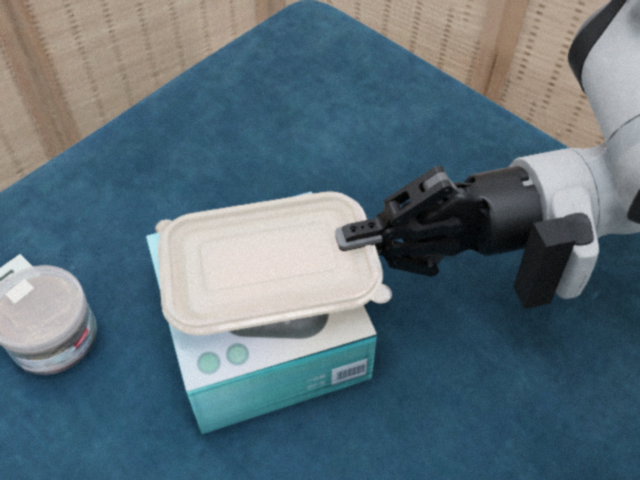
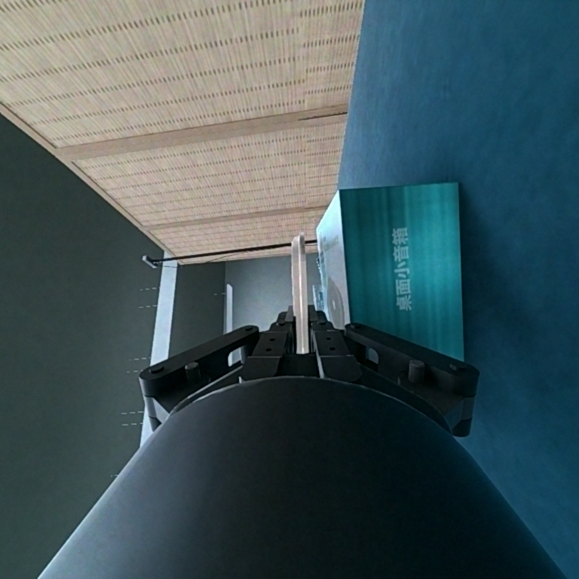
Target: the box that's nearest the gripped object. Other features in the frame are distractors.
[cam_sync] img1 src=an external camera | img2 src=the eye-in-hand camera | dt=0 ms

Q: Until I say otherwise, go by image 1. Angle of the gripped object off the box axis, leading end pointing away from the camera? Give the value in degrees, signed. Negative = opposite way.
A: -3.6

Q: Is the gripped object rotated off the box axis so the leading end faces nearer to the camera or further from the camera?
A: nearer

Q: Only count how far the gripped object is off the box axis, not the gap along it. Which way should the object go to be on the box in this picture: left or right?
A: left

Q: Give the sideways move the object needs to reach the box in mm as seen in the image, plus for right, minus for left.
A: -12.6 mm

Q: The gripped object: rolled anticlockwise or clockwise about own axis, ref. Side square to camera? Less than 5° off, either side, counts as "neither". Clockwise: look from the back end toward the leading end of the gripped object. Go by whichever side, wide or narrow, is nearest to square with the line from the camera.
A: neither

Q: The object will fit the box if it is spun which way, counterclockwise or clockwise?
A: counterclockwise

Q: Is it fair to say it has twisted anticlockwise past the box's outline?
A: No

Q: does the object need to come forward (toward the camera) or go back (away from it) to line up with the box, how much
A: forward, 4.6 mm
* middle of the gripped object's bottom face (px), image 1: [268, 259]
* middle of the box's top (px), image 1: [255, 282]
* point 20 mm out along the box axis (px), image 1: [254, 270]
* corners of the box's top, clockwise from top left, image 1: [143, 235], [312, 190], [377, 333], [186, 394]
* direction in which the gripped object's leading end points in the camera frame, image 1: [0.02, 0.62, 0.78]
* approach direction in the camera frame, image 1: [-0.03, 0.57, 0.82]
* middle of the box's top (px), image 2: [330, 292]
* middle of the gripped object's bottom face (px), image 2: [305, 295]
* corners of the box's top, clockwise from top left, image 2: [338, 188], [357, 411], [327, 339], [316, 228]
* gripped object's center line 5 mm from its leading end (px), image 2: [300, 295]
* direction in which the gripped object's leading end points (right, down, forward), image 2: [1.00, -0.04, -0.06]
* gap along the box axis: 29.1 mm
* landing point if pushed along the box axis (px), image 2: [332, 292]
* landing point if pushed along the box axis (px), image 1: [269, 277]
